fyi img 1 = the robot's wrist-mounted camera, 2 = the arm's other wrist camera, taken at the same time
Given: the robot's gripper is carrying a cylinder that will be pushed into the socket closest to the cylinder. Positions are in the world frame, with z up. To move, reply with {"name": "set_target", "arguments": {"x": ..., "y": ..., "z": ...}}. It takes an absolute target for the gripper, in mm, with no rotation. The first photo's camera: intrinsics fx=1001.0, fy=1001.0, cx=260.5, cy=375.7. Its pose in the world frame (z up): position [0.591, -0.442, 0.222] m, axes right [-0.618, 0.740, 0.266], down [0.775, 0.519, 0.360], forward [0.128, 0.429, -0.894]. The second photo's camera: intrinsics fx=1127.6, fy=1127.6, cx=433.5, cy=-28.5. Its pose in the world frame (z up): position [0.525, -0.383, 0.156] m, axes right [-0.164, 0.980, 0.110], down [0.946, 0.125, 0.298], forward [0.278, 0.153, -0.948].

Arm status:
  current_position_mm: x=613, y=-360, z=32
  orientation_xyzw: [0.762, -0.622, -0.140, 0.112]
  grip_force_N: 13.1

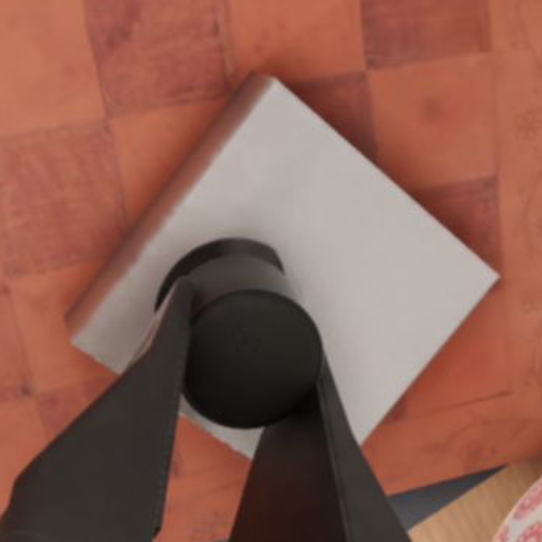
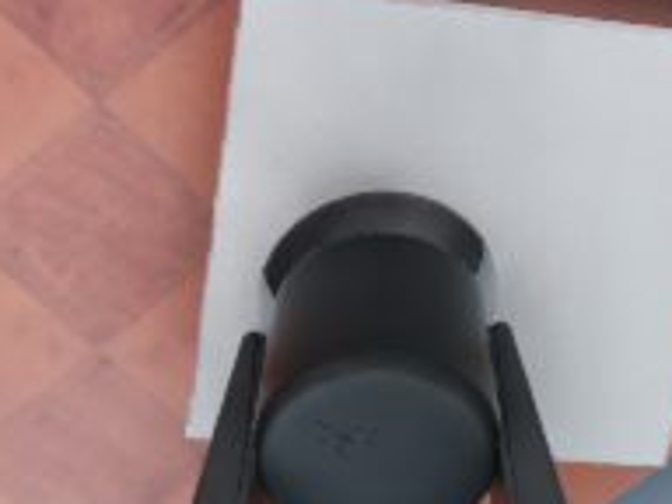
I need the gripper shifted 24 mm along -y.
{"name": "set_target", "arguments": {"x": 613, "y": -384, "z": 32}}
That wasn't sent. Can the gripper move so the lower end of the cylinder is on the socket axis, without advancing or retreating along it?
{"name": "set_target", "arguments": {"x": 613, "y": -360, "z": 32}}
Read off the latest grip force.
13.1 N
